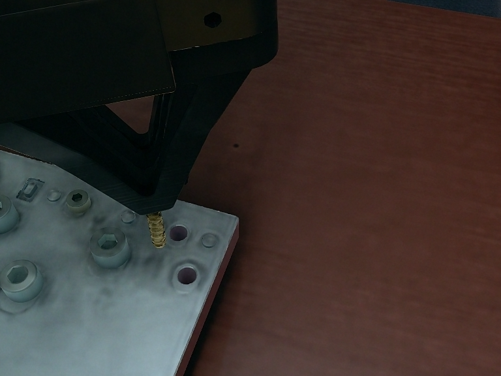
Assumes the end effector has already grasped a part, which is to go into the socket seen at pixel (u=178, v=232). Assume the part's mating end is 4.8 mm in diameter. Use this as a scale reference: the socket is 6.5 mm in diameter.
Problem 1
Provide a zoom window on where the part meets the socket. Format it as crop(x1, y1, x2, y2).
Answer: crop(100, 200, 210, 310)
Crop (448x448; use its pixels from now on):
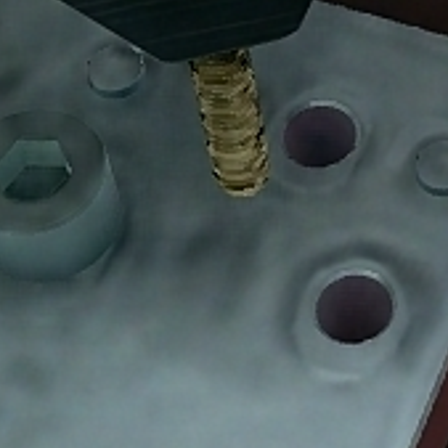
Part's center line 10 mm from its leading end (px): (231, 114)
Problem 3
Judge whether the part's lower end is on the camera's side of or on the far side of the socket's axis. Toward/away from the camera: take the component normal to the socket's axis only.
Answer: Camera's side
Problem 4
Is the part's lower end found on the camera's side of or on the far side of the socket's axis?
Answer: Camera's side
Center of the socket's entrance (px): (319, 134)
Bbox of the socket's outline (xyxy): [283, 103, 356, 165]
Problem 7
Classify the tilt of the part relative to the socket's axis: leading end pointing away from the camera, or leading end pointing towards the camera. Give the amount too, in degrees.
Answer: 2° towards
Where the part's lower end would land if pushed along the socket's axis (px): (249, 202)
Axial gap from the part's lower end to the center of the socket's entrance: 0.36 cm
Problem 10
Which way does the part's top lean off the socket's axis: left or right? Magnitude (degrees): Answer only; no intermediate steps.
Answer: 0°
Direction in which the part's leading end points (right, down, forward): [-0.01, 0.63, 0.78]
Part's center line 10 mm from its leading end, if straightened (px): (231, 117)
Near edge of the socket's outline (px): (325, 164)
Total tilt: 2°
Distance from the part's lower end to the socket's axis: 0.91 cm
